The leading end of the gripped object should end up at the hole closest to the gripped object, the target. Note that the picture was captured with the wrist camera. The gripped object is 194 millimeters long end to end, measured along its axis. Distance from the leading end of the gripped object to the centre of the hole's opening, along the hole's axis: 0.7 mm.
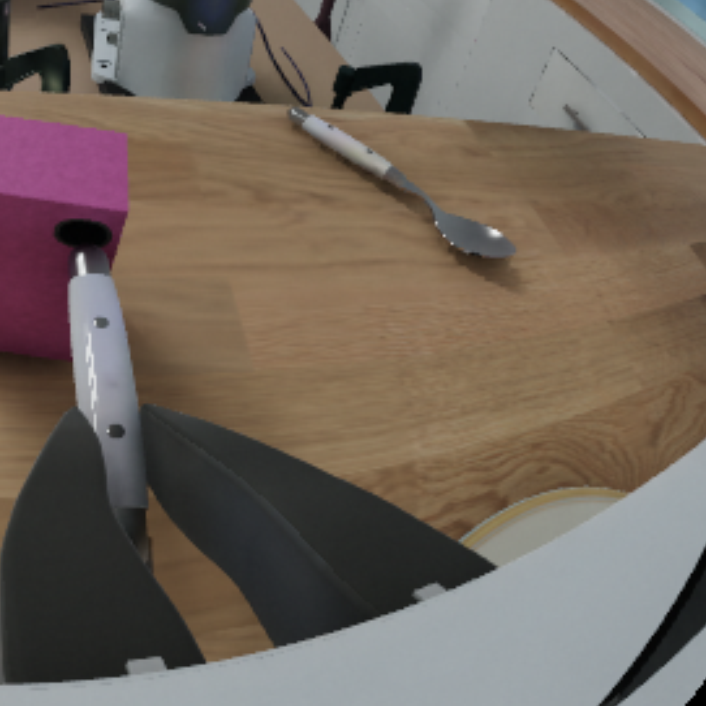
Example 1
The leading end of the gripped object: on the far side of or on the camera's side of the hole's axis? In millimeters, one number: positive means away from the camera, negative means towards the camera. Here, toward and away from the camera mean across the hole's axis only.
+4.7

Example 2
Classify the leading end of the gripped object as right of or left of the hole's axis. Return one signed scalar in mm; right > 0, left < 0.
+1.0

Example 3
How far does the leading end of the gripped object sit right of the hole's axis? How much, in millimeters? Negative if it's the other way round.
+1.0

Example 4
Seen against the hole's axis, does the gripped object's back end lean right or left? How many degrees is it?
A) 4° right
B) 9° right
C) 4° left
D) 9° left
B

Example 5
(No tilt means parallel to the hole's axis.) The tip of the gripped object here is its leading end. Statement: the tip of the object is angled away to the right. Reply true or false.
false

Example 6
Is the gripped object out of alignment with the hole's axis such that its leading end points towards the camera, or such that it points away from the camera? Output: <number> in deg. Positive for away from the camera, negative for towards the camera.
+1

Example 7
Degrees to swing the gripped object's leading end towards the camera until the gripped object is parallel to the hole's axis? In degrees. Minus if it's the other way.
+1
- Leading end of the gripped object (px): (85, 246)
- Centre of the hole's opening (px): (82, 234)
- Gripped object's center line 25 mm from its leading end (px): (94, 309)
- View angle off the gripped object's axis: 46°
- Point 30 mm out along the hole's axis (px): (77, 312)
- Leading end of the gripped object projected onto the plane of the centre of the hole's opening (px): (85, 245)
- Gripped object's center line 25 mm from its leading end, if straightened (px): (81, 310)
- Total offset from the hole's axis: 4.8 mm
